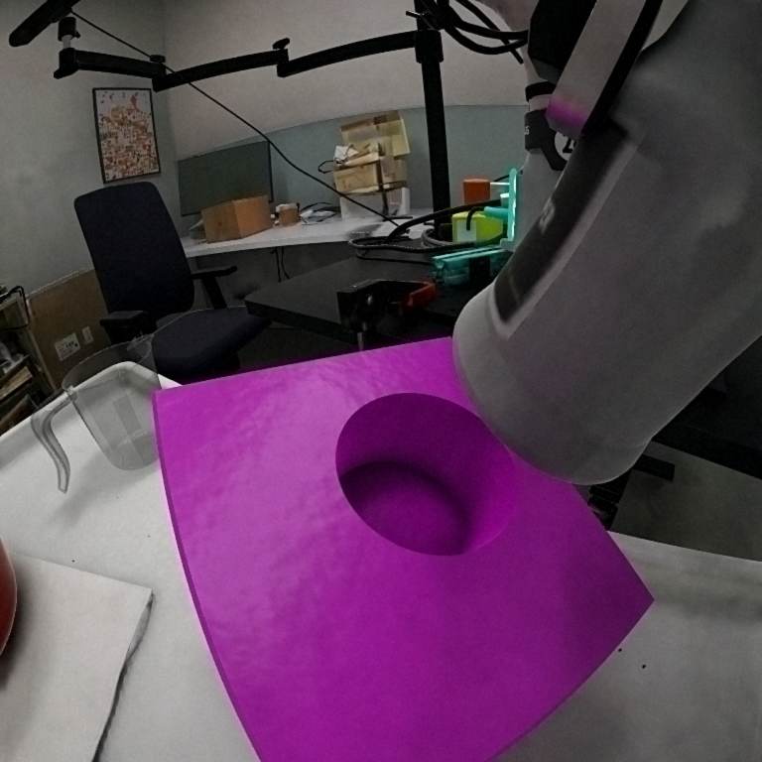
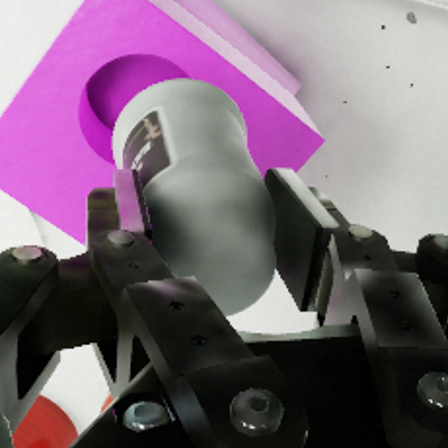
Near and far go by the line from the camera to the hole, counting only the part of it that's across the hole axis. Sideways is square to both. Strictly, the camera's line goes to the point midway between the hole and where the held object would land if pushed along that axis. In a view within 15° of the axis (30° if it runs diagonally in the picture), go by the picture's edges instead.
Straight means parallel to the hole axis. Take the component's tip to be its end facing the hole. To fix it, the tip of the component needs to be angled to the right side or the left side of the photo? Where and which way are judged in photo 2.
It needs to be angled to the right side.
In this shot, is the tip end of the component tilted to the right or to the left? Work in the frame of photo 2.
It's tilted to the left.
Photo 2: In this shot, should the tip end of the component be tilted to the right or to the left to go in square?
It should be tilted to the right.
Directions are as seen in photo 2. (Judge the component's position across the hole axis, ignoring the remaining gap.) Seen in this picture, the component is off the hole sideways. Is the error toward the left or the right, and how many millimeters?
Toward the right, 13.1 mm
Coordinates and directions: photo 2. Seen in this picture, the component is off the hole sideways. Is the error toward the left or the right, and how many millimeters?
Toward the right, 13.1 mm
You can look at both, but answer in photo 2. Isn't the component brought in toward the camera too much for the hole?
Yes
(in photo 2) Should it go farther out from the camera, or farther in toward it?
Farther out from the camera, 2.4 mm.
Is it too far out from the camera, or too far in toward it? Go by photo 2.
Too far in toward the camera, 2.4 mm.
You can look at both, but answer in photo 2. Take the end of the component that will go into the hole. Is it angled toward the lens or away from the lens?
Toward the lens
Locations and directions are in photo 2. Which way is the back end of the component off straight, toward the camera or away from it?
Away from the camera, by 7°.
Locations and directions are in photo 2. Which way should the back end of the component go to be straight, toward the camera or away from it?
Toward the camera, by 7°.
